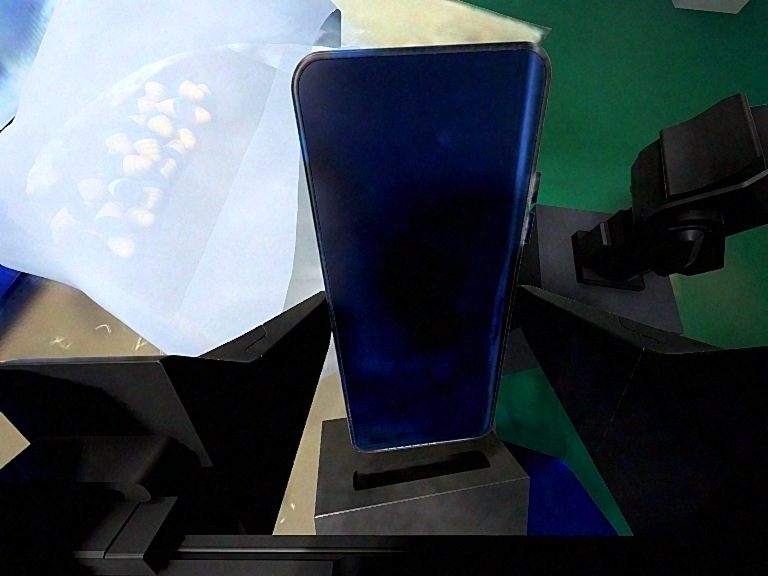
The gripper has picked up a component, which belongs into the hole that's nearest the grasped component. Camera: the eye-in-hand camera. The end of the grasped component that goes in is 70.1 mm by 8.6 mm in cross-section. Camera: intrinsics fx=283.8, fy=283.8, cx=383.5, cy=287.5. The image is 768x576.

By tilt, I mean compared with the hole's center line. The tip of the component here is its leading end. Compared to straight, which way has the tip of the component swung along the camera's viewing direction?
Away from the camera

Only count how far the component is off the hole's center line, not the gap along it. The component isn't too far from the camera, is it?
No, it isn't.

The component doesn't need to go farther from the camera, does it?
Yes, it does.

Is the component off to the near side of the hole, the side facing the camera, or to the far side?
near

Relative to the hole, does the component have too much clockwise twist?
Yes.

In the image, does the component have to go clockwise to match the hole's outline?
No.
